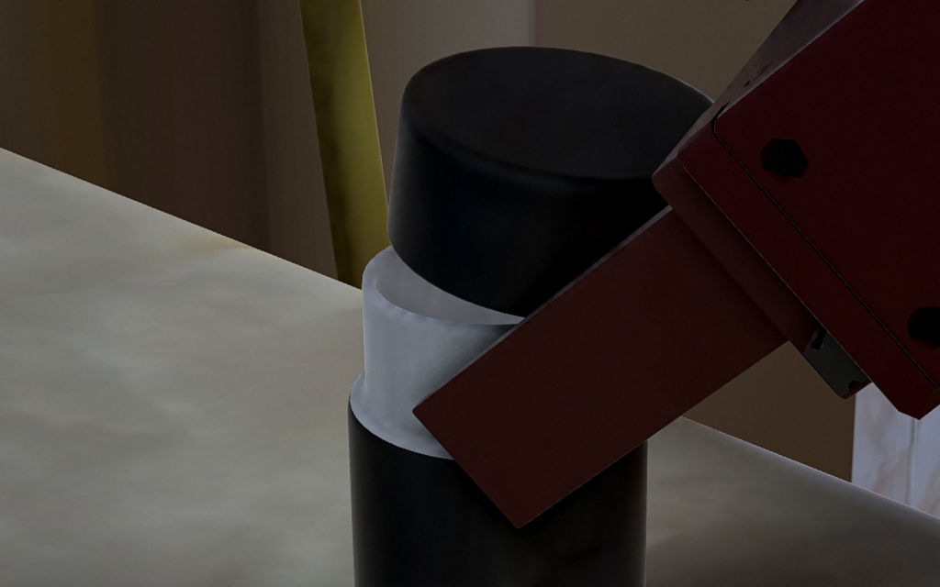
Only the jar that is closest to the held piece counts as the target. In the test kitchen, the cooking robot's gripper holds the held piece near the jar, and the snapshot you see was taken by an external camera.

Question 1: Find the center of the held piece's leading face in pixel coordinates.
(550, 244)

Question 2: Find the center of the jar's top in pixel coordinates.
(495, 272)

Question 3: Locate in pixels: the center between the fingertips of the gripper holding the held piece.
(539, 376)

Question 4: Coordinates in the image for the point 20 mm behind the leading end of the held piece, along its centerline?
(567, 125)

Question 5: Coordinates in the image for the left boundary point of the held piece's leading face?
(386, 226)

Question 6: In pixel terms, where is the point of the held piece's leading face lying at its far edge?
(549, 174)

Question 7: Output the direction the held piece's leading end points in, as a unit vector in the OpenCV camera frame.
[-0.12, 0.88, 0.47]

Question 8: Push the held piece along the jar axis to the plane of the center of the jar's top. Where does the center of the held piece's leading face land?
(550, 288)

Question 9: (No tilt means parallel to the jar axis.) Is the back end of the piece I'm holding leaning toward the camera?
Yes.

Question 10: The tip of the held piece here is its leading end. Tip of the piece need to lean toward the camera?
Yes

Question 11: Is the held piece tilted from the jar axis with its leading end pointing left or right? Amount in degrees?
Left, 8 deg

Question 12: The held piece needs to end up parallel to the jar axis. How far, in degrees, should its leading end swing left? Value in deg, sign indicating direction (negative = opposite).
-8

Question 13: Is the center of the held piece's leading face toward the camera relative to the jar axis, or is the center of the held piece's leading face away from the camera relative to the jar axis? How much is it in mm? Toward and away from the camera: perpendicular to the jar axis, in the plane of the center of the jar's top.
Toward, 6.2 mm
